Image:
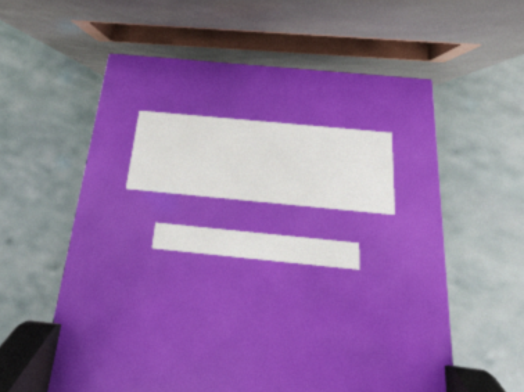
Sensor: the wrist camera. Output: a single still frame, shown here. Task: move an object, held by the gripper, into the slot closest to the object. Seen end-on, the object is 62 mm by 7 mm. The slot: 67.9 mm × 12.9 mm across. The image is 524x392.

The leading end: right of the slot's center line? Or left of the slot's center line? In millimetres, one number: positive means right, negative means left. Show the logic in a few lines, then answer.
Leading end at (266, 71), slot at (269, 42)
Gap along the axis ≈ 5.6 mm
Pushed straight in, it lands at (267, 44)
Its miss has a component of 1.0 px left
Scale that way ≈ 5.02 px/mm
Offset = 1.0 / 5.02 = 0.2 mm
So: -0.2
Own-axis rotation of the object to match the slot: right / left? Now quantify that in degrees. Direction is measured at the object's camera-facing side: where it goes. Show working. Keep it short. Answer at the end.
Across its leading end, its midline runs from (113, 59) to (424, 84)
Matched to the slot, that would run from (114, 59) to (425, 84)
So it's rolled about 0°
So: 0°
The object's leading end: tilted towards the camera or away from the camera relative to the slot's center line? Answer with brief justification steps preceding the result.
If it were straight, the object would be seen about 78° from end-on
It's seen about 70° from end-on
Its tail end leans 78 - 70 = 8° towards the camera, so its leading end points away from the camera
So: away
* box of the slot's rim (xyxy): [88, 21, 462, 60]
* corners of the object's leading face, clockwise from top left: (108, 52), (432, 78), (416, 90), (118, 65)
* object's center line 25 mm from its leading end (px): (257, 202)
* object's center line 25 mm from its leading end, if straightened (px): (258, 201)
